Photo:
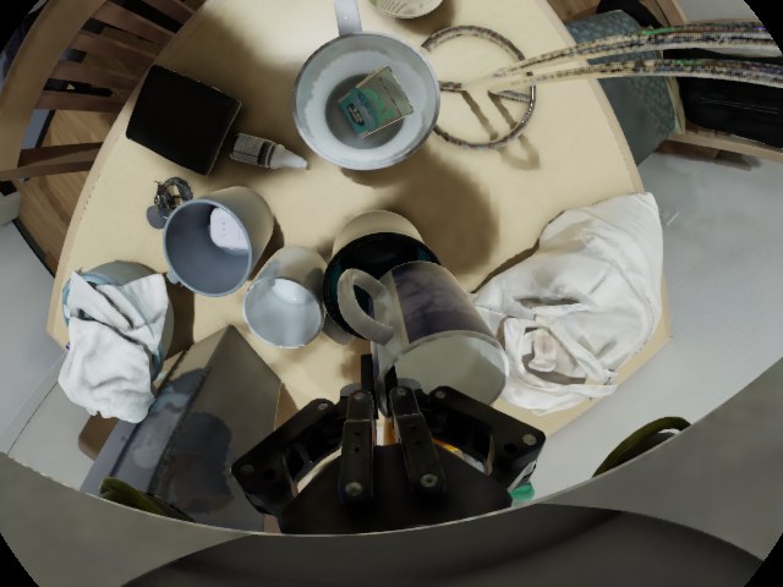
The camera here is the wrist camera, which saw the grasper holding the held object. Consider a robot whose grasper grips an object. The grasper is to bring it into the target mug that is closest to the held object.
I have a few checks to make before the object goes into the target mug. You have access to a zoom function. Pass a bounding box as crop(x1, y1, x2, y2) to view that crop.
crop(240, 160, 540, 460)
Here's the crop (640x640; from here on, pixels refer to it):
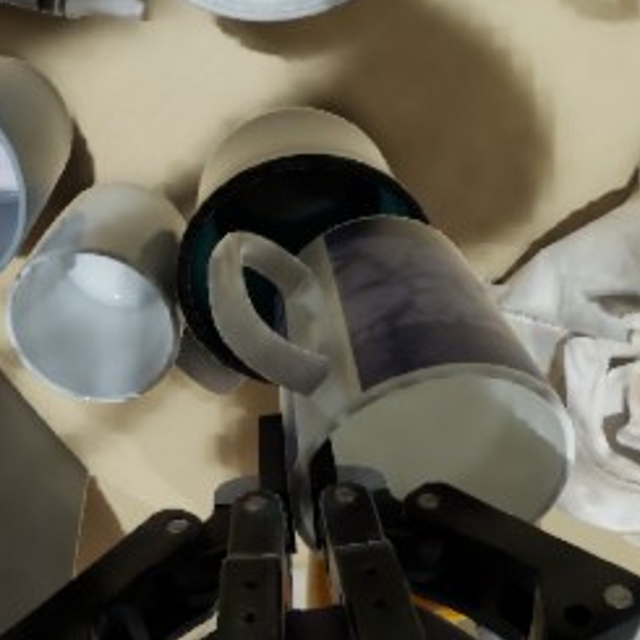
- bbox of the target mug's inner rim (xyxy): [186, 168, 429, 381]
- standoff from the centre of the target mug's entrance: 16.7 mm
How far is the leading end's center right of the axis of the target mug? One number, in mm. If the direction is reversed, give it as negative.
21.9
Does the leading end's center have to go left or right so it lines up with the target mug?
left
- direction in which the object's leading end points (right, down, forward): [-0.11, -0.47, 0.88]
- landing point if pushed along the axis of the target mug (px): (368, 287)
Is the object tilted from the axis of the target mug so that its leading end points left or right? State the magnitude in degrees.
1 deg left
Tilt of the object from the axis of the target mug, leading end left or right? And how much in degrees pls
1 deg left
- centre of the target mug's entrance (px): (309, 284)
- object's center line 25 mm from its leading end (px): (388, 346)
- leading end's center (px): (375, 309)
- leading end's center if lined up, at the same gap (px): (313, 306)
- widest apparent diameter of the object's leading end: 202 px
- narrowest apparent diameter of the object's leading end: 171 px
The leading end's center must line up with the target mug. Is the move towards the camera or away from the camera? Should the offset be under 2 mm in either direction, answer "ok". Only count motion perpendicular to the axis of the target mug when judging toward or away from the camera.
towards
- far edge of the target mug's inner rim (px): (334, 379)
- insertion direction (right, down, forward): [-0.09, -0.48, 0.87]
